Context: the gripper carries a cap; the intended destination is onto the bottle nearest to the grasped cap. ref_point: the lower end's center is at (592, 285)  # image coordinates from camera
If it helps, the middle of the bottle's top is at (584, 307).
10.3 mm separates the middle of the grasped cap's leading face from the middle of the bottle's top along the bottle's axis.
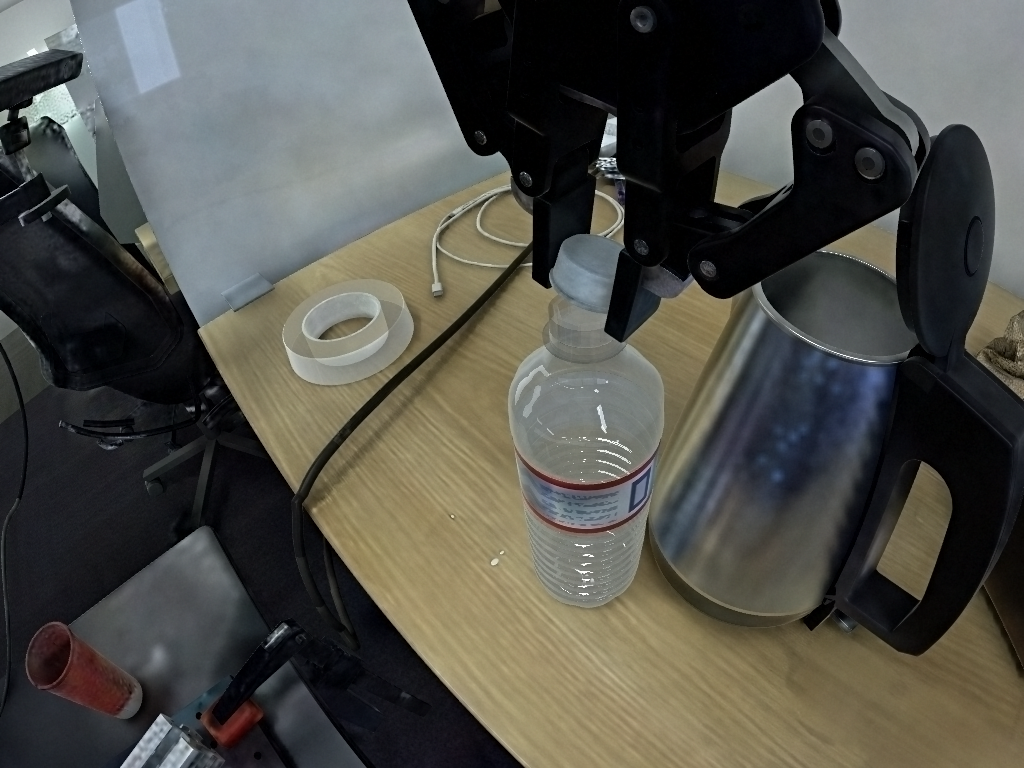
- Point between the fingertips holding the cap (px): (594, 295)
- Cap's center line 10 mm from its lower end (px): (601, 260)
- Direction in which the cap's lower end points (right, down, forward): [-0.18, 0.68, 0.71]
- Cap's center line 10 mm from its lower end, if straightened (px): (591, 259)
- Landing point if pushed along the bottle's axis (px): (592, 311)
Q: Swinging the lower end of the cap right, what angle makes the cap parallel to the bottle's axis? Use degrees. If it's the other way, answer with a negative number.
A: 17
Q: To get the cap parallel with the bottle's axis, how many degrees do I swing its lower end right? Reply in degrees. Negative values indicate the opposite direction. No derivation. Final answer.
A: 17
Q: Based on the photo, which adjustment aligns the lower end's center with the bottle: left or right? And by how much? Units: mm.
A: 3 mm left
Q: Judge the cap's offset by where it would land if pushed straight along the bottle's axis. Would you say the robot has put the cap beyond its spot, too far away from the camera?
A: No
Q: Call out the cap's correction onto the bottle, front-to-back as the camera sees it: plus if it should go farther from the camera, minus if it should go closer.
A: +2 mm
